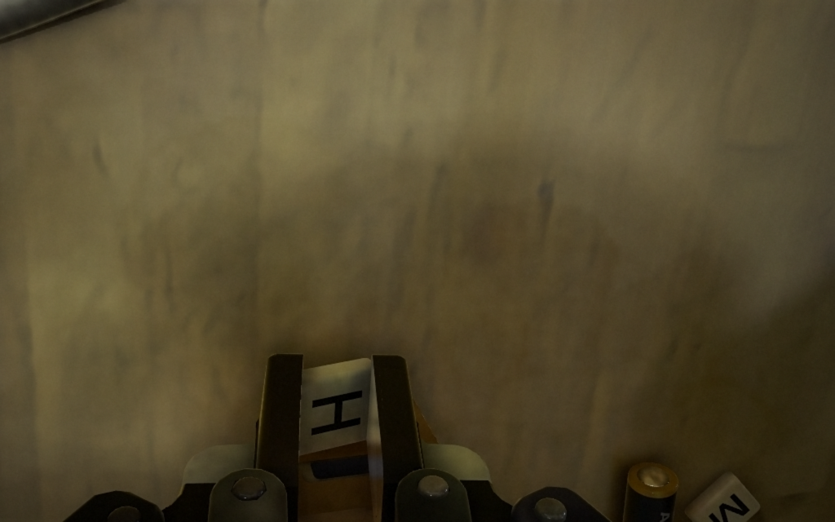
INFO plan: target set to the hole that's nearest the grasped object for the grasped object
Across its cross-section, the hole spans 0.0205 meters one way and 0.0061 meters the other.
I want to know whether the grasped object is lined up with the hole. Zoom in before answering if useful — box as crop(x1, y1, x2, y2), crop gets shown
crop(170, 262, 430, 522)
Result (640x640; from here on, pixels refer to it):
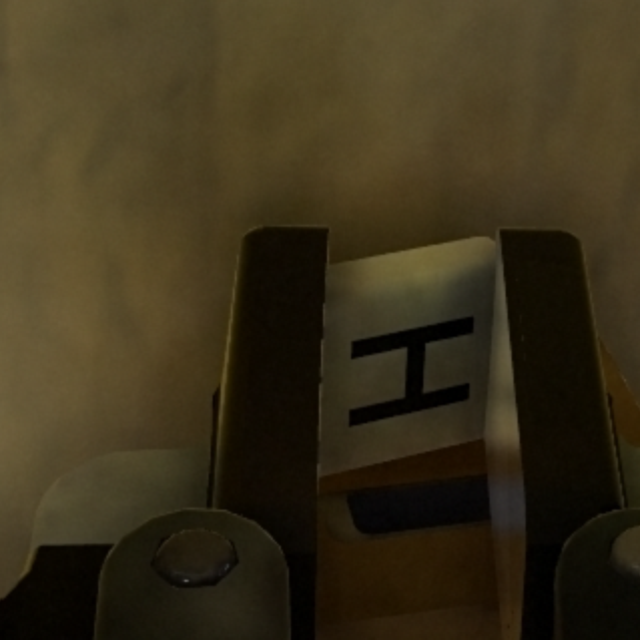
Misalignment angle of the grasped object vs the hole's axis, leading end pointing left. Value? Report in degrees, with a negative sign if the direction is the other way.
0
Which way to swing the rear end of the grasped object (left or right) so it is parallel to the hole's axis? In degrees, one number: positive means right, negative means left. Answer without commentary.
0
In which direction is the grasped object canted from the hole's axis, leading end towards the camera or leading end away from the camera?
Away
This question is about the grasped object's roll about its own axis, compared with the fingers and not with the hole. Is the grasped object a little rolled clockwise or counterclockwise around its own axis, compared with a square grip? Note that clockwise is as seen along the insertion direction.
Counterclockwise
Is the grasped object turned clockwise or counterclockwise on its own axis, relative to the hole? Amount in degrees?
10° counterclockwise
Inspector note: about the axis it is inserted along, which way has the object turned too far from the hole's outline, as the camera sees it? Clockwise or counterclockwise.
counterclockwise
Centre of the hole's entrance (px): [464, 502]
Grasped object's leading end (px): [395, 446]
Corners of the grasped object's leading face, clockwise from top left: [283, 454], [482, 409], [503, 439], [301, 487]
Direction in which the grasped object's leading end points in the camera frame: [-0.09, 0.90, 0.43]
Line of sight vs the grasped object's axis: 52°
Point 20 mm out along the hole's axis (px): [475, 308]
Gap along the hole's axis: 5.5 mm
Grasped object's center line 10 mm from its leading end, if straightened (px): [399, 349]
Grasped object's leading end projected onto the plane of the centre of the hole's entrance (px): [392, 498]
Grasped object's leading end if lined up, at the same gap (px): [467, 450]
